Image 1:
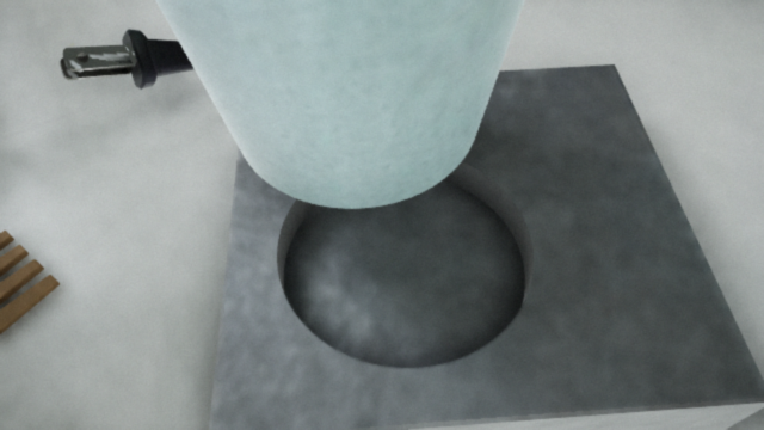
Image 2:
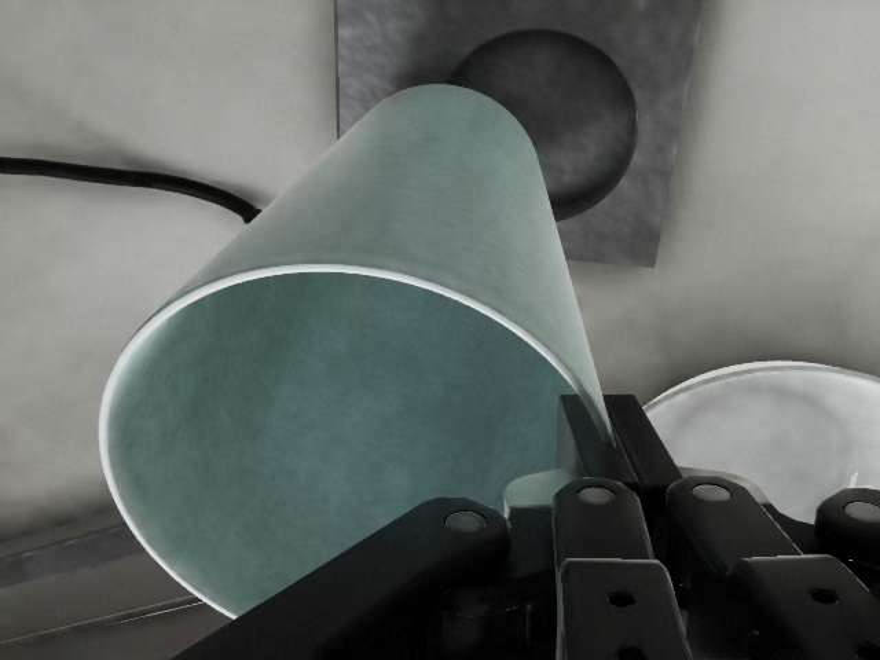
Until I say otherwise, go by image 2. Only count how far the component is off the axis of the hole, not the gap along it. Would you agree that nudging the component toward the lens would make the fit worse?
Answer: No
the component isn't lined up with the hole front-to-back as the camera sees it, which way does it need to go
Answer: forward, toward the camera
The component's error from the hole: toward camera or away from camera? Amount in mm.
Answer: Away from camera, 12 mm.
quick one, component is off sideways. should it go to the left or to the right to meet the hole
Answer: to the right
